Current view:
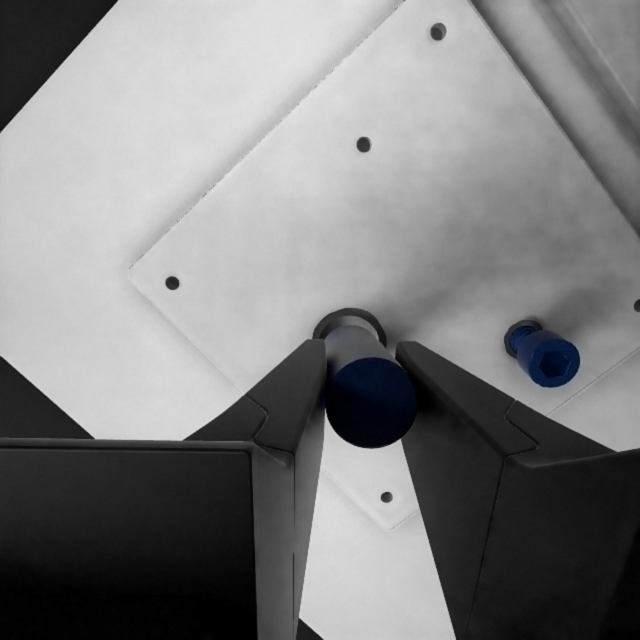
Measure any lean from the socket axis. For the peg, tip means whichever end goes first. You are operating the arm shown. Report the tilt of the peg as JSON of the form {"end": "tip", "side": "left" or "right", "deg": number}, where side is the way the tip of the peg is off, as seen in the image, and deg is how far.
{"end": "tip", "side": "left", "deg": 3}
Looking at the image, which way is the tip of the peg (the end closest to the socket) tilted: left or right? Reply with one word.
left
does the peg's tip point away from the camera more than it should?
yes
